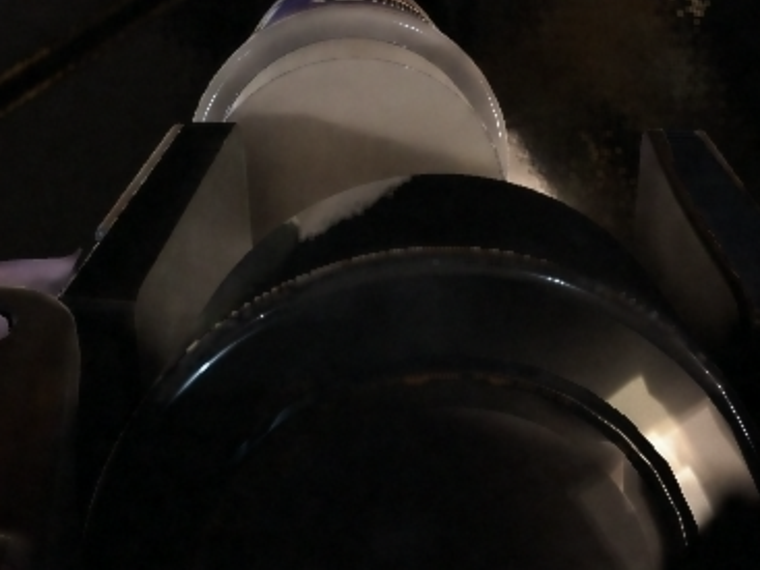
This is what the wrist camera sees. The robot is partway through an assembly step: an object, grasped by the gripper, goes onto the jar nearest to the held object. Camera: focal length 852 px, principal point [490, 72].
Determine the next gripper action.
Tilt the object's back end 5° to the right and 5° further from the camera, pivoting on its leading end. Move the object 5.5 mm to the left and 8.0 mm nearer to the camera. Then guide it straight on.
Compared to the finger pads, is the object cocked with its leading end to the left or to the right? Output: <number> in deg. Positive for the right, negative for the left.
-1
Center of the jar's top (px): [354, 210]
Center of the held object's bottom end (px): [438, 428]
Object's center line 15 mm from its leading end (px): [442, 541]
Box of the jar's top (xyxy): [193, 57, 506, 354]
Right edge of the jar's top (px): [507, 187]
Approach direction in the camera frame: [-0.17, -0.17, 0.97]
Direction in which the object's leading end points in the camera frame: [-0.08, -0.10, 0.99]
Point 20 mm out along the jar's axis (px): [358, 273]
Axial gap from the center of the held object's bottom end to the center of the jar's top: 37.0 mm
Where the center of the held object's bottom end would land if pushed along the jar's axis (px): [406, 262]
